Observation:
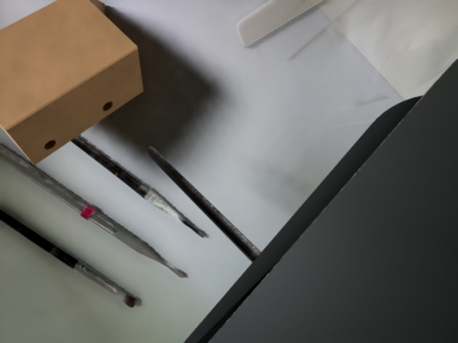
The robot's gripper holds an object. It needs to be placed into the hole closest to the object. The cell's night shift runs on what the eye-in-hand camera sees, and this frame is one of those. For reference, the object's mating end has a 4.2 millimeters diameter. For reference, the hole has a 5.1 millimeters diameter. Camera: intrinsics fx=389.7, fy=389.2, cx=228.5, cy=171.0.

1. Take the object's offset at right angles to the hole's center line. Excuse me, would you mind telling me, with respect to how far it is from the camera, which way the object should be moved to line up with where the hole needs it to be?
Farther from the camera

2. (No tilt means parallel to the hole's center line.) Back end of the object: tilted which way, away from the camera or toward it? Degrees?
Toward the camera, 11.0°

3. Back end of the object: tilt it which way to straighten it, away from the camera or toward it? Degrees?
Away from the camera, 11.0°

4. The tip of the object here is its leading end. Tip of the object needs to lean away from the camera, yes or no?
No
